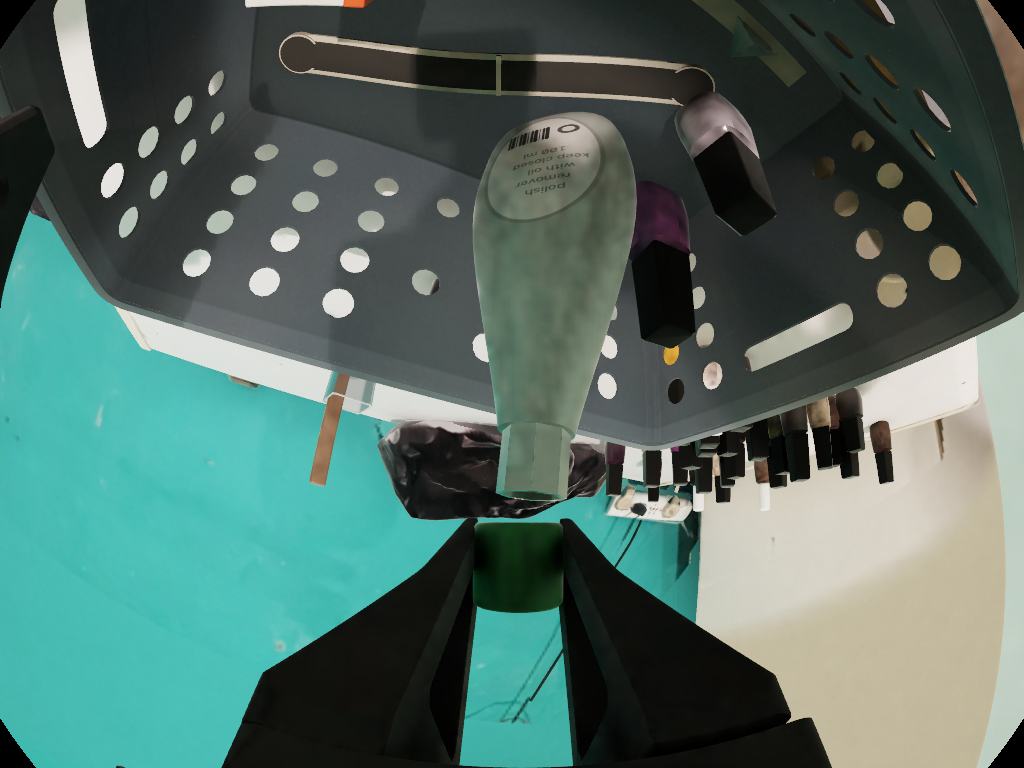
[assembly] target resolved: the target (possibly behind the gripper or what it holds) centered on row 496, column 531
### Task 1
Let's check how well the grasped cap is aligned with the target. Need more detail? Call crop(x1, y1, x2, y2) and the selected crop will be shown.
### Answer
crop(440, 440, 630, 630)
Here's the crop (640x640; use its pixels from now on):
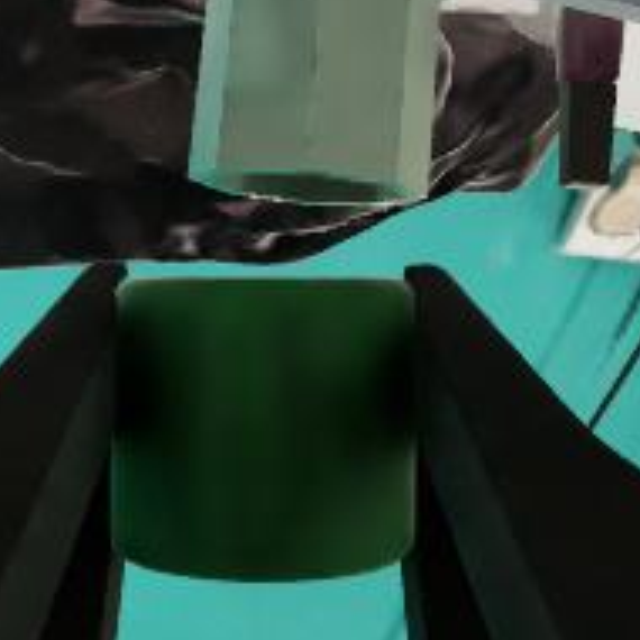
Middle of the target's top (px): (307, 189)
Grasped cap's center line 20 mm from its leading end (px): (262, 533)
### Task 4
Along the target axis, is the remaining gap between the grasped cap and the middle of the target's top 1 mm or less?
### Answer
No
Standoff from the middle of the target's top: 0.68 cm
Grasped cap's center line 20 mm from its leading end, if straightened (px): (238, 534)
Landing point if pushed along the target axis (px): (273, 190)
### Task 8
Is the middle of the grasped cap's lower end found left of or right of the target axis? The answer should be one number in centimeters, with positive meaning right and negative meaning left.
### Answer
-0.26
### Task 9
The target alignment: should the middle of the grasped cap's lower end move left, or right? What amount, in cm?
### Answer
Right, 0.26 cm
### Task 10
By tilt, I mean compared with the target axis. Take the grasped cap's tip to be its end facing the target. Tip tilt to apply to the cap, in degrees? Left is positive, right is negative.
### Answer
-5°
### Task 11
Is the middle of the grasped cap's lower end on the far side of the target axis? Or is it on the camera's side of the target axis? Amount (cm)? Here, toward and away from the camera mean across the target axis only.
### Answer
Far side, 0.26 cm
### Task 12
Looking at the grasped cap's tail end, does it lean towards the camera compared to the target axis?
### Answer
No
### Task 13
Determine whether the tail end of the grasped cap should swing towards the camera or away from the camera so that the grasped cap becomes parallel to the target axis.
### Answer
Towards
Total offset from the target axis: 0.36 cm
